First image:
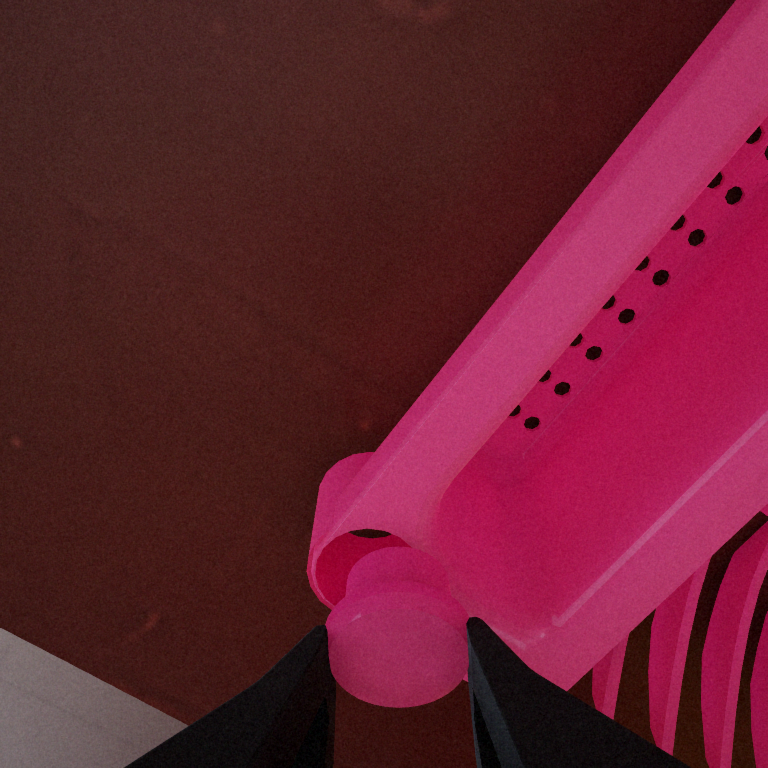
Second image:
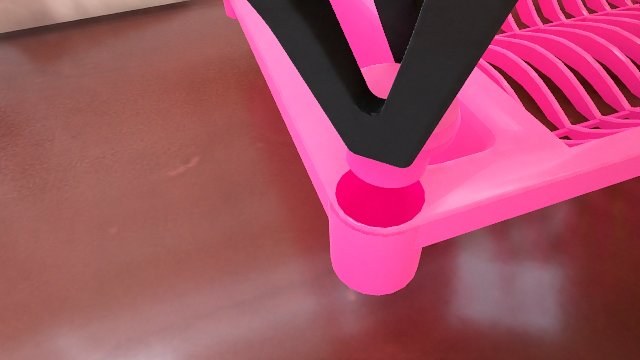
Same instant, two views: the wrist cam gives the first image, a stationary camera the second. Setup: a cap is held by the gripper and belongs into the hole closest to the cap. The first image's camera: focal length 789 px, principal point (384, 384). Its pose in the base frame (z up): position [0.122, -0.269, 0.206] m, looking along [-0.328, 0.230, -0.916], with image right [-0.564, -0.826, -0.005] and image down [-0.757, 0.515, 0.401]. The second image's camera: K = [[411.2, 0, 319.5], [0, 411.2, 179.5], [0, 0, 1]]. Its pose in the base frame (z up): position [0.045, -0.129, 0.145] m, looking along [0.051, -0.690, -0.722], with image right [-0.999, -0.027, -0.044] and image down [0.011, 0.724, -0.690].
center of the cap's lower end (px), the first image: (398, 586)
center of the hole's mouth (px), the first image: (368, 573)
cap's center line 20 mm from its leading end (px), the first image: (398, 660)
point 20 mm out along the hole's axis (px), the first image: (366, 635)
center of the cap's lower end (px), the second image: (386, 156)
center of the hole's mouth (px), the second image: (379, 192)
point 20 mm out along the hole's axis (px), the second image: (384, 136)
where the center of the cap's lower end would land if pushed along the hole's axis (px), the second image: (384, 175)
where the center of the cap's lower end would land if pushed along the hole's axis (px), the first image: (397, 565)
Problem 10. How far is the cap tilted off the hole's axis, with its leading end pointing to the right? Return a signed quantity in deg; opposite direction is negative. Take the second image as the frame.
-5
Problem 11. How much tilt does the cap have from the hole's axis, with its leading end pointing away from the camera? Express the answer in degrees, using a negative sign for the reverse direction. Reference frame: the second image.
3
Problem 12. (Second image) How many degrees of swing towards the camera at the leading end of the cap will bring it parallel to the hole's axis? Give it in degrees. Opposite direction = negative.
3
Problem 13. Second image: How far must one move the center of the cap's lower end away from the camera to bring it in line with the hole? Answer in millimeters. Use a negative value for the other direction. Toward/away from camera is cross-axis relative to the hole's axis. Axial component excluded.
-6.8
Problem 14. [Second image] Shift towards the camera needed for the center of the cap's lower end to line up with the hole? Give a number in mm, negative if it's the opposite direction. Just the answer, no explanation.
6.8
